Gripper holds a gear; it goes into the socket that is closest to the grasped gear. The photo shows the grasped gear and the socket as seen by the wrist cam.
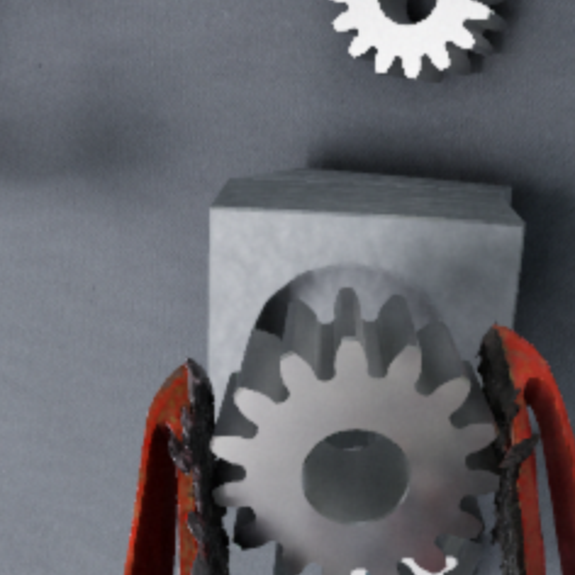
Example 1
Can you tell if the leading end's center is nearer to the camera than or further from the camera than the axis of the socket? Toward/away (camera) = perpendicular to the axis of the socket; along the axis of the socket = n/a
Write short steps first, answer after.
Leading end at (352, 408), socket at (348, 359)
Gap along the axis ≈ 41.7 mm
Pushed straight in, it lands at (350, 324)
Its miss has a component of 35.4 px nearer to the camera
Scale that way ≈ 4.35 px/mm
Offset = 35.4 / 4.35 = 8.1 mm
Answer: nearer

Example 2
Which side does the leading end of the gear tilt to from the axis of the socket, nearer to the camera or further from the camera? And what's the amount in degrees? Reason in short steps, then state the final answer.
Leading end at (352, 408)
20 mm back along its center line: (355, 462)
If it were straight, that would be at (353, 465)
The difference has a component of 2.8 px nearer to the camera
At about 5.91 px/mm, that's 2.8 / 5.91 = 0.5 mm
Its back end leans asin(0.5 / 20) = 1° that way, so its leading end points further from the camera
Answer: 1° further

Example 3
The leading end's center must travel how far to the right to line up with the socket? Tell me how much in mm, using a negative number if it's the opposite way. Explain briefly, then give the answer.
Leading end at (352, 408), socket at (348, 359)
Gap along the axis ≈ 41.7 mm
Pushed straight in, it lands at (350, 324)
Its miss has a component of 2.7 px to the right
Scale that way ≈ 4.66 px/mm
Offset = 2.7 / 4.66 = 0.6 mm
Answer: -0.6
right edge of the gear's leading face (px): (477, 403)
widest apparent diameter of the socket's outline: 200 px
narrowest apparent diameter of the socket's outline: 185 px
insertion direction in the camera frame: [0.04, -0.30, 0.95]
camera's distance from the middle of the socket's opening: 18.8 cm
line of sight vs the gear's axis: 24°
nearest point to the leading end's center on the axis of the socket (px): (349, 450)
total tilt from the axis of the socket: 2°
